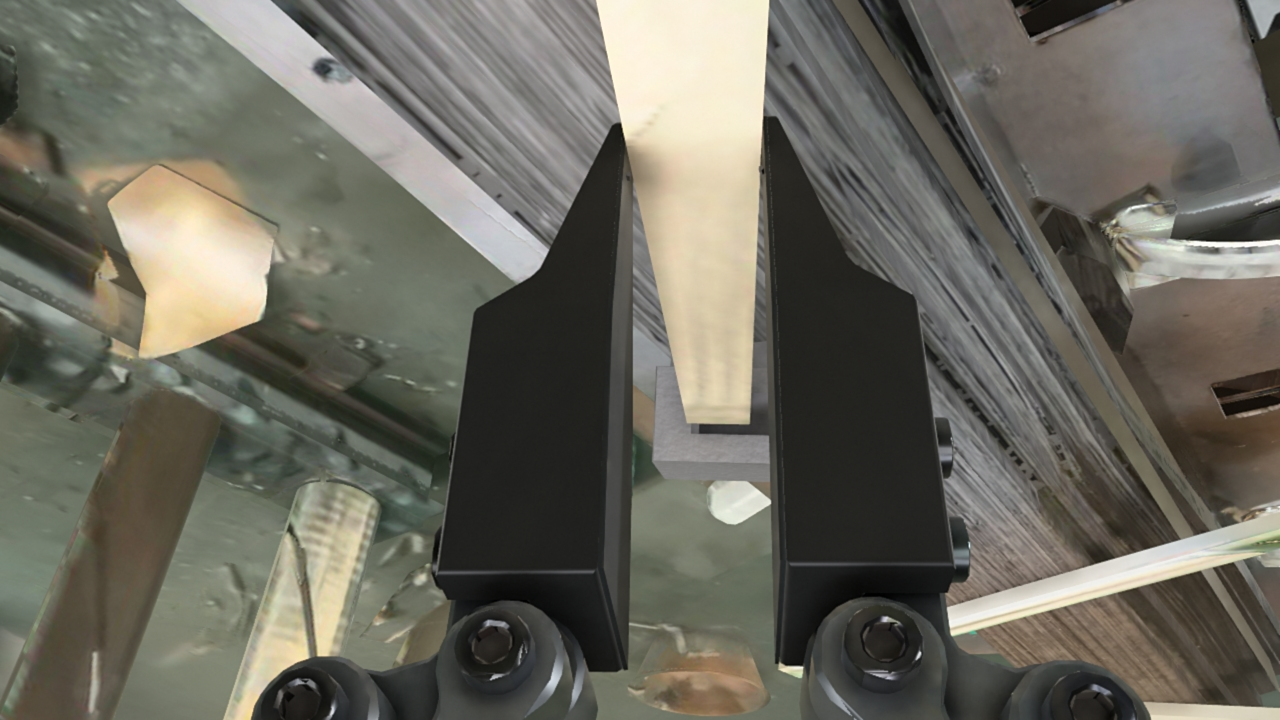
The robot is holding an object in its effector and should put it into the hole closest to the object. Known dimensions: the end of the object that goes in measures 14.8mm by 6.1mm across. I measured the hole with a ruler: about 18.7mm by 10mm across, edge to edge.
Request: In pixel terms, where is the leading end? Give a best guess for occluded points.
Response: (718, 411)

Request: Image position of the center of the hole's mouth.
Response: (731, 413)

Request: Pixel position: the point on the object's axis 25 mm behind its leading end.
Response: (717, 384)

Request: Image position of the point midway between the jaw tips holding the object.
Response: (699, 131)

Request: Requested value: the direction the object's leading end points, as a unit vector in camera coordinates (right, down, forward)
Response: [0.08, 0.27, 0.96]

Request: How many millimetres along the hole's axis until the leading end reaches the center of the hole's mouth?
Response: Hard to tell when looking along the axis: about 0 to 11 mm. A look from the side would settle it.

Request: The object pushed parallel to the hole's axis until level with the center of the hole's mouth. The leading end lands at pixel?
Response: (719, 413)

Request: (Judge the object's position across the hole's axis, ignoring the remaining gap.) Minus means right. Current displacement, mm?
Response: 3 mm

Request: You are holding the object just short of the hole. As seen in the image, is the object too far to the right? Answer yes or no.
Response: No

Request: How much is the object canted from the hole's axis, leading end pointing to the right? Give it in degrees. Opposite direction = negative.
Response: -1

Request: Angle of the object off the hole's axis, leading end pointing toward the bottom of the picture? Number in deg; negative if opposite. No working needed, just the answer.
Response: 3

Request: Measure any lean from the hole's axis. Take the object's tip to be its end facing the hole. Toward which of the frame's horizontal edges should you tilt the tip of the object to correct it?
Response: Toward the top edge

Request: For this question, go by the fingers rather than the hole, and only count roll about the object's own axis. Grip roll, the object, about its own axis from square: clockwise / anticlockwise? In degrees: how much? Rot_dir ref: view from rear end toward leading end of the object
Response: clockwise, 1°

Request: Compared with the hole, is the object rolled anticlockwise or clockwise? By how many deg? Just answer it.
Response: anticlockwise, 1°

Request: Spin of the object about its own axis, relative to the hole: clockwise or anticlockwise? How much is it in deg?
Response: anticlockwise, 1°
